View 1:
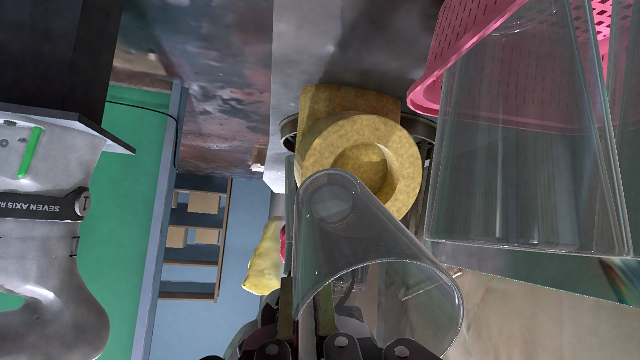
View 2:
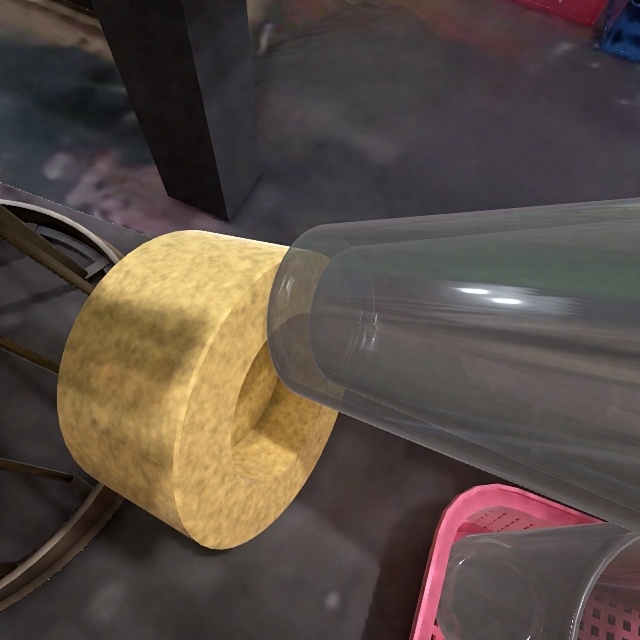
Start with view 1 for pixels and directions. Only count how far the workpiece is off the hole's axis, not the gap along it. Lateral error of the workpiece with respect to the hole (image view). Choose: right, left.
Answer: Left
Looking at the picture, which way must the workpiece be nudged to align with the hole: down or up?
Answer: Up
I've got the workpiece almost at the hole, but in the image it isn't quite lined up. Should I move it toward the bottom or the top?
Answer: top
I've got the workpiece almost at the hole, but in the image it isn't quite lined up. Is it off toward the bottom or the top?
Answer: bottom
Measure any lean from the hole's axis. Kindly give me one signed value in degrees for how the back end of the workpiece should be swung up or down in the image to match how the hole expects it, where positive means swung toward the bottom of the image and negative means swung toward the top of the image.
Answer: -7°
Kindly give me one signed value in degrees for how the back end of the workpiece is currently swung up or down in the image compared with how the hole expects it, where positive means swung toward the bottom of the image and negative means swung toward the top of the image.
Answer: +7°
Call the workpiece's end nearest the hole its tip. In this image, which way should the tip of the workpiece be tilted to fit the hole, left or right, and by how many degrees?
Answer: Left, 3 degrees
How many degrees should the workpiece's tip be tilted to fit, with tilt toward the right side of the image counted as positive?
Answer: -3°
